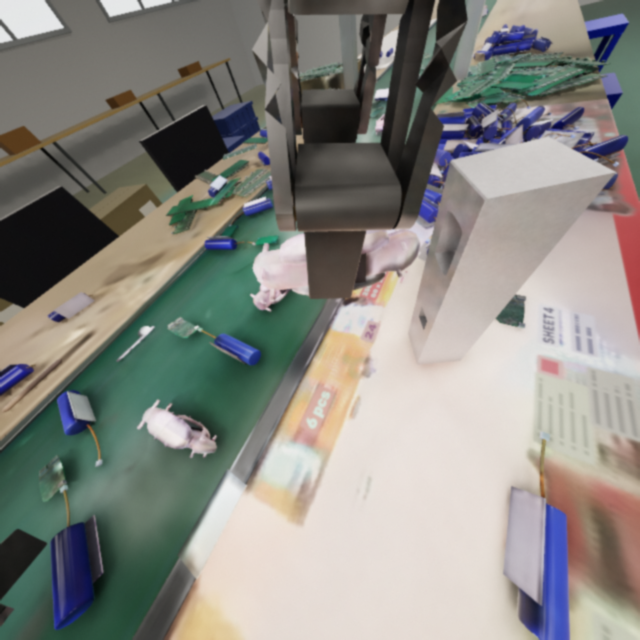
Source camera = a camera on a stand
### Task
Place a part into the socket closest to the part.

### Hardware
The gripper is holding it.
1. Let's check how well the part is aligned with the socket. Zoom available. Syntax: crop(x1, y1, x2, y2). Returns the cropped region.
crop(200, 100, 530, 430)
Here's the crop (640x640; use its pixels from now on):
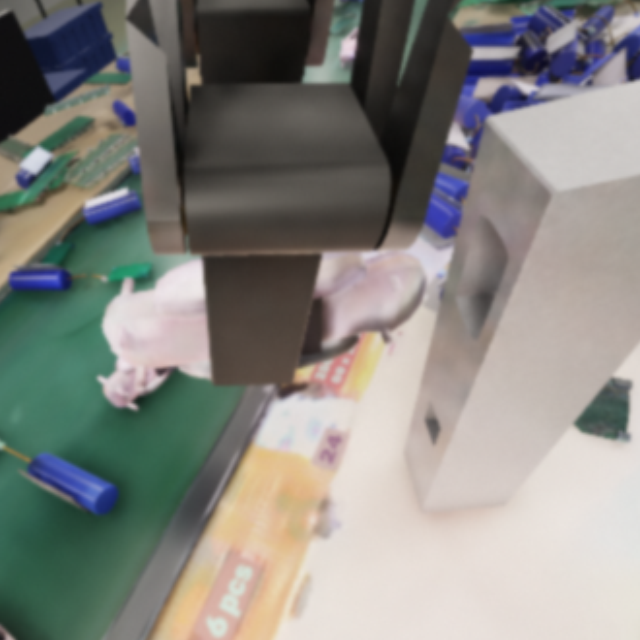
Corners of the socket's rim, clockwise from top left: (480, 207), (511, 252), (476, 347), (454, 301)
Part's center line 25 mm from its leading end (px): (335, 302)
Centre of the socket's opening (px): (478, 281)
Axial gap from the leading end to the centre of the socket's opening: 15.6 mm

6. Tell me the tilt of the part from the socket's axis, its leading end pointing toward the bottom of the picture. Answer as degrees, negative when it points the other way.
1
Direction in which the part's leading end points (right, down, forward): [0.98, -0.12, -0.13]

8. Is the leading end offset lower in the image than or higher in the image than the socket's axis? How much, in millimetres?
0.5 mm higher

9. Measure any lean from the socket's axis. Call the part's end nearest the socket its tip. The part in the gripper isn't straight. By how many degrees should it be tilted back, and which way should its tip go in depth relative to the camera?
2°, tip toward the camera

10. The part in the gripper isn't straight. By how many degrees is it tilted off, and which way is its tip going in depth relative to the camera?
2°, tip away from the camera
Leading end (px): (422, 289)
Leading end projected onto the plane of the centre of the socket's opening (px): (480, 278)
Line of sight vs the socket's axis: 68°
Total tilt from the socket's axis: 2°
